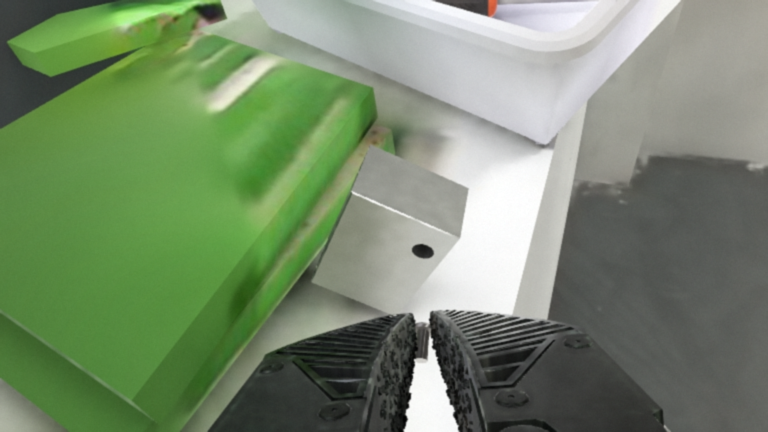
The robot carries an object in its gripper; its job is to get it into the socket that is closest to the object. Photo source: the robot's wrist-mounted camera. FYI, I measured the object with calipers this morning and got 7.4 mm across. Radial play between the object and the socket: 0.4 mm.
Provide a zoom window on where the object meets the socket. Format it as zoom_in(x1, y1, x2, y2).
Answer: zoom_in(340, 210, 550, 420)
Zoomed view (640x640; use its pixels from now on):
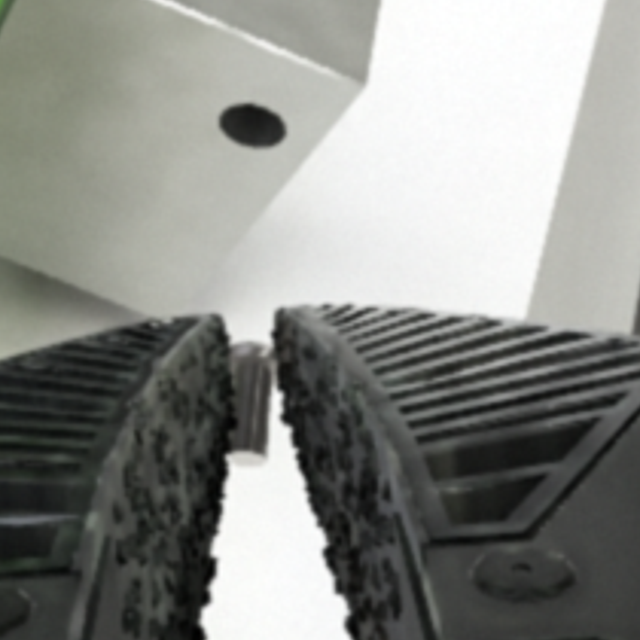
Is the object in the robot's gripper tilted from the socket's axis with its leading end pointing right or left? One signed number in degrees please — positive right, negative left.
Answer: -7
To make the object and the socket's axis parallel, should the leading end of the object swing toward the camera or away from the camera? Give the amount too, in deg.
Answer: 4 deg away
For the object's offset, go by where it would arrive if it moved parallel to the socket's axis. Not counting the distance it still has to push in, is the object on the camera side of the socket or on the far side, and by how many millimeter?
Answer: On the camera side, 8.8 mm.
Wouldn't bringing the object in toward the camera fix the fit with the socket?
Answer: No
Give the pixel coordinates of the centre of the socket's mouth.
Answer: (252, 126)
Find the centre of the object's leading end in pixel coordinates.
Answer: (254, 353)
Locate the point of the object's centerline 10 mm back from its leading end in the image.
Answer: (247, 449)
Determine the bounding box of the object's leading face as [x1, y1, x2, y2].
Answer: [218, 335, 290, 369]
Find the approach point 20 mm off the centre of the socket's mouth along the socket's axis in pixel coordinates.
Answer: (220, 263)
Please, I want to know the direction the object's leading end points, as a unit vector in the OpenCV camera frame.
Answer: [0.11, -0.78, 0.62]
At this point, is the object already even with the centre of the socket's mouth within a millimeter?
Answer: No
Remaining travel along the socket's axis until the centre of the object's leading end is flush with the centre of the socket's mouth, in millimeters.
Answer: 35.1 mm
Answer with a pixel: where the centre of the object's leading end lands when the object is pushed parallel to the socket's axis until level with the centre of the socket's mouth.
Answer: (308, 89)
